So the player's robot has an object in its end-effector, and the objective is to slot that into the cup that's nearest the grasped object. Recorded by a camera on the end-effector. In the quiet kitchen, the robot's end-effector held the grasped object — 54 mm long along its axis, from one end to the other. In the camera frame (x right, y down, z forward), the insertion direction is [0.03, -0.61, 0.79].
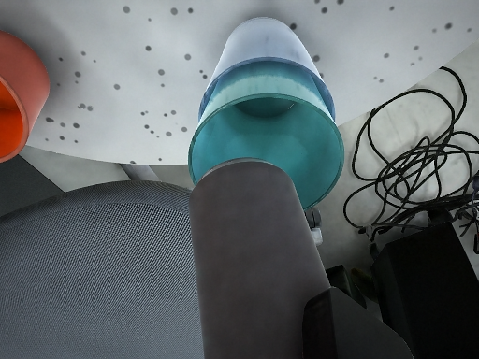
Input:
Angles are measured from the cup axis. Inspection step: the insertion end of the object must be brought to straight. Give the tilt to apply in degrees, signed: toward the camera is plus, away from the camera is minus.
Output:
-9.5°

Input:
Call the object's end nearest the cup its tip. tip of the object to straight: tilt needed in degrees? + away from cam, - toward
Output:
+9.5°

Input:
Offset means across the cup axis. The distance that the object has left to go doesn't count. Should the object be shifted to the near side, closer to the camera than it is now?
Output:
No

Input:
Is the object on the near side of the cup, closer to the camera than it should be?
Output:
Yes

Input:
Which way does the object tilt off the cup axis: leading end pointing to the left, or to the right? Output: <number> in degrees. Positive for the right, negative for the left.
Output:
-11.1
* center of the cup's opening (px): [265, 165]
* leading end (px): [239, 189]
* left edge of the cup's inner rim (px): [191, 165]
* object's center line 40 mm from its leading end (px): [274, 340]
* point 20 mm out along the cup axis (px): [267, 209]
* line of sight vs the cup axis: 35.7°
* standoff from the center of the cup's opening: 0.0172 m
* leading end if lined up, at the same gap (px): [267, 202]
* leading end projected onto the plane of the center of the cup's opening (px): [241, 153]
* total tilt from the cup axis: 14.6°
